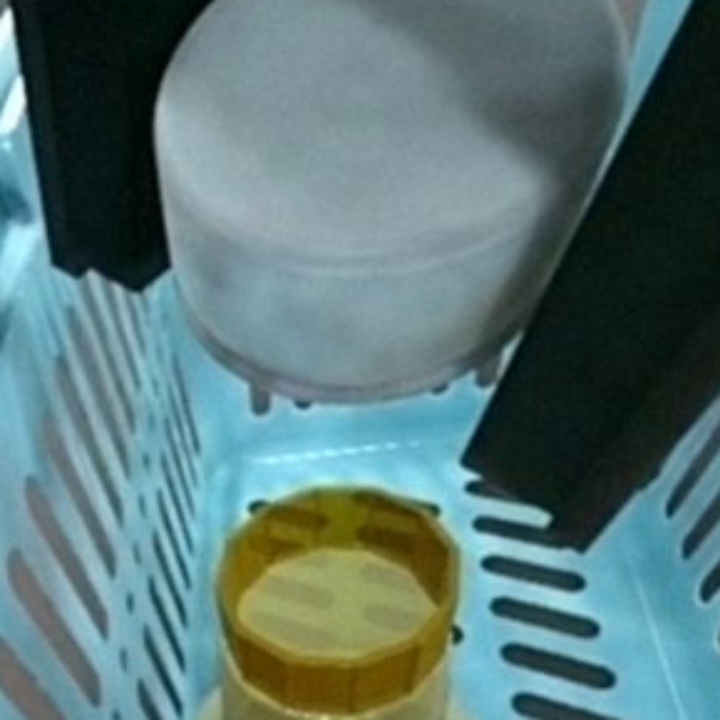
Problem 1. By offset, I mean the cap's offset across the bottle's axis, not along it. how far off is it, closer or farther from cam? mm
farther, 14 mm

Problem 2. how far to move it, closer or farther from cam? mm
closer, 14 mm

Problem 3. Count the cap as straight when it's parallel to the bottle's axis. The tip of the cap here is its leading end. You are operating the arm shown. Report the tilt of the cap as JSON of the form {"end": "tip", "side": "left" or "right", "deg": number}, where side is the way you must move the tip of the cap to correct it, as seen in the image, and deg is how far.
{"end": "tip", "side": "right", "deg": 3.8}

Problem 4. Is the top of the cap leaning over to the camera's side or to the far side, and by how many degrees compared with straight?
To the camera's side, 16.3 degrees.

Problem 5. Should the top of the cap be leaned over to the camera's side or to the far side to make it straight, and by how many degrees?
To the far side, 16.3 degrees.

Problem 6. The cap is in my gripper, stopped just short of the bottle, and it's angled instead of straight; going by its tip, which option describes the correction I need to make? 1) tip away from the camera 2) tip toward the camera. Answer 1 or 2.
2

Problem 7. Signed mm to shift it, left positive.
1 mm

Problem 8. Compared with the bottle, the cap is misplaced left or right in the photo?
Right
